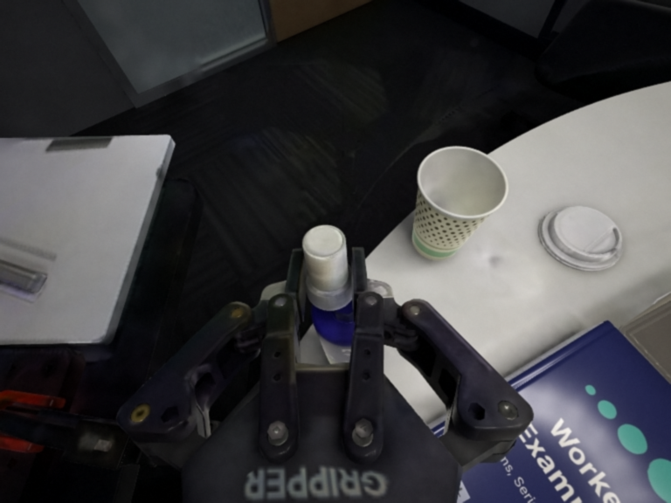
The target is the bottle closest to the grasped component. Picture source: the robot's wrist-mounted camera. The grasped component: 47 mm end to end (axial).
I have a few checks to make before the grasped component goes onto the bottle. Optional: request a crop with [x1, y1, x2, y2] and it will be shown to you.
[230, 200, 370, 340]
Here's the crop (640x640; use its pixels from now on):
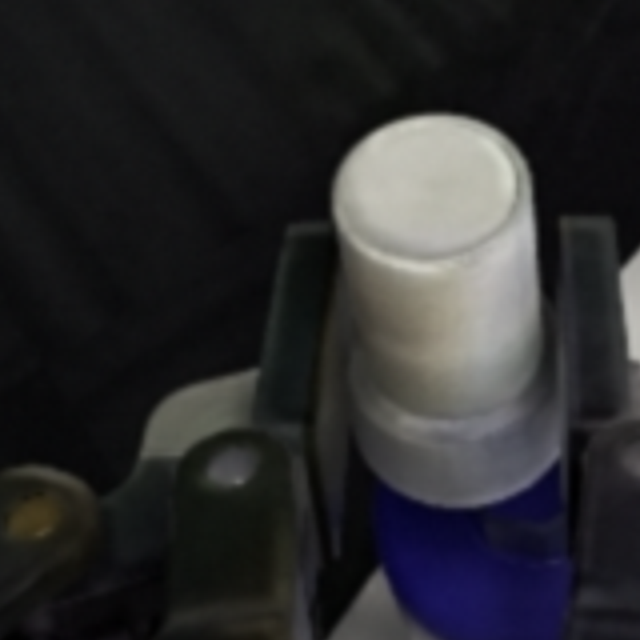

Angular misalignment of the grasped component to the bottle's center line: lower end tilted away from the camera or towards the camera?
towards

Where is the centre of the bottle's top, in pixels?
(529, 457)

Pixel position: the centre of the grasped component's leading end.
(462, 409)

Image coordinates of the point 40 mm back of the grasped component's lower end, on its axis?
(437, 225)

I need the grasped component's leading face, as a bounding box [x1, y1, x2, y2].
[353, 319, 571, 508]

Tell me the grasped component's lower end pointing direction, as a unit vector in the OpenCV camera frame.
[0.06, 0.60, 0.80]

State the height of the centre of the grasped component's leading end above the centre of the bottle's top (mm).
22 mm

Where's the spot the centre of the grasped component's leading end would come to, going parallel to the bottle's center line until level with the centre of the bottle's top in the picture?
(471, 466)
